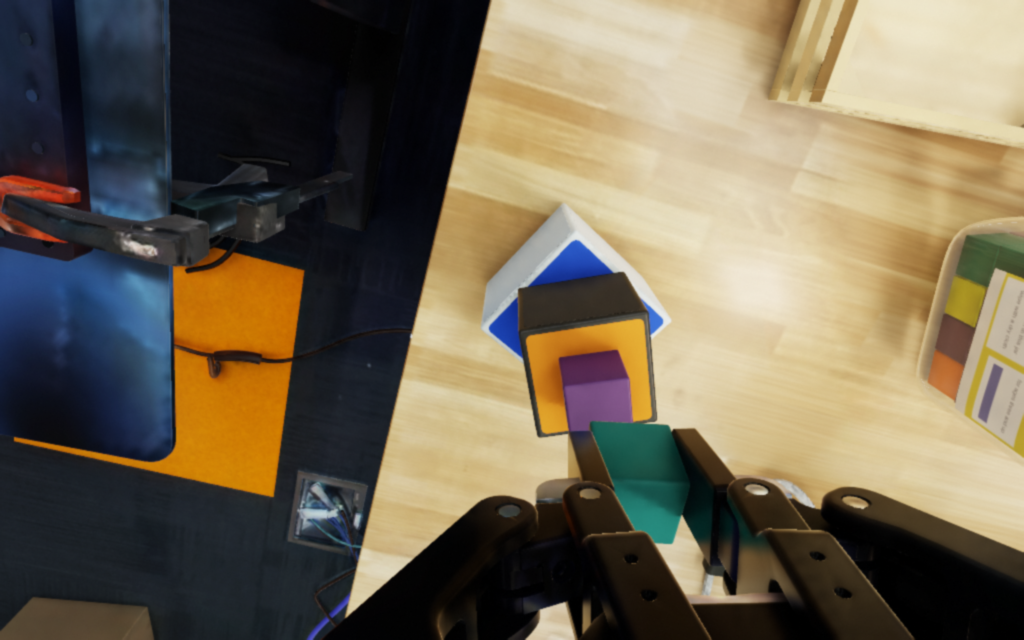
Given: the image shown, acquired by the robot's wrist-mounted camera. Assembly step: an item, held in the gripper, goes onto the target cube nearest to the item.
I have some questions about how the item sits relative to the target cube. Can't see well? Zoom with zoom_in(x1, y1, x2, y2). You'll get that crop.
zoom_in(510, 280, 750, 520)
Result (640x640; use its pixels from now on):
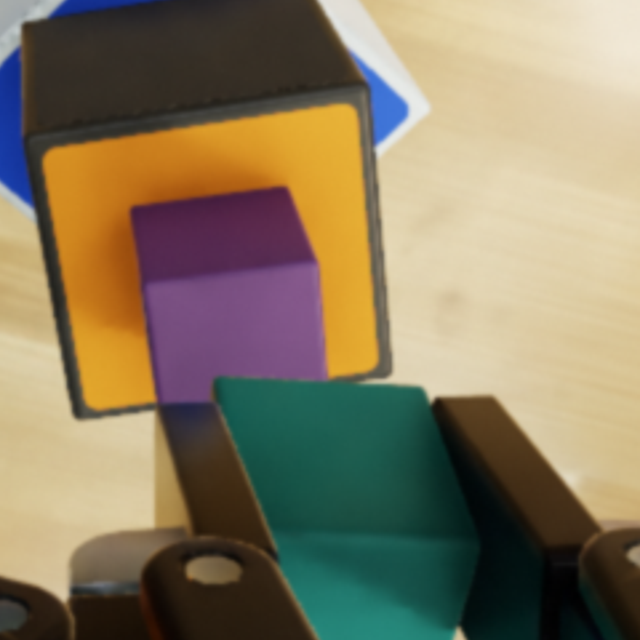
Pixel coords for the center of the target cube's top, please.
(238, 349)
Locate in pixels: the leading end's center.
(302, 457)
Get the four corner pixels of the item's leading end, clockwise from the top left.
(211, 371), (426, 382), (385, 538), (186, 528)
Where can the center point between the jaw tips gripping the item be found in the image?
(324, 478)
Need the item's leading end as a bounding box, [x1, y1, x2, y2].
[186, 371, 426, 538]
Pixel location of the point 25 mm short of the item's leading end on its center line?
(342, 623)
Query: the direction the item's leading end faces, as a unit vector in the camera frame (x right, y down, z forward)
[0.01, -0.49, 0.87]
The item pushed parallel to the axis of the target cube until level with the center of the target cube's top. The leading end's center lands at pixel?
(258, 313)
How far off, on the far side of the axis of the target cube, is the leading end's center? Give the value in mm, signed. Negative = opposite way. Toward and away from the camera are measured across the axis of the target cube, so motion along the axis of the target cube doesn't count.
-4.9
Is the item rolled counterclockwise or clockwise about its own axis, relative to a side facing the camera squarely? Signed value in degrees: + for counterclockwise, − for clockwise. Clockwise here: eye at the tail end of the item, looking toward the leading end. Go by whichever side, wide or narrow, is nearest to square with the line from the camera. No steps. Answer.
-19
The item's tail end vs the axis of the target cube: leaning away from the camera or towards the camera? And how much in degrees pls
away, 6°
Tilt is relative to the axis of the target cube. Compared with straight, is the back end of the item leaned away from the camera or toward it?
Away from the camera
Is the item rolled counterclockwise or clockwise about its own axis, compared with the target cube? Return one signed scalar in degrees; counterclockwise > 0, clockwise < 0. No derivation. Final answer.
-12
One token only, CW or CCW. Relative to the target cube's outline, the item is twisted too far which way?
CW
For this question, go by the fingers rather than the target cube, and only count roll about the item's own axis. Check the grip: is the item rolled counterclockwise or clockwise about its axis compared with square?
clockwise
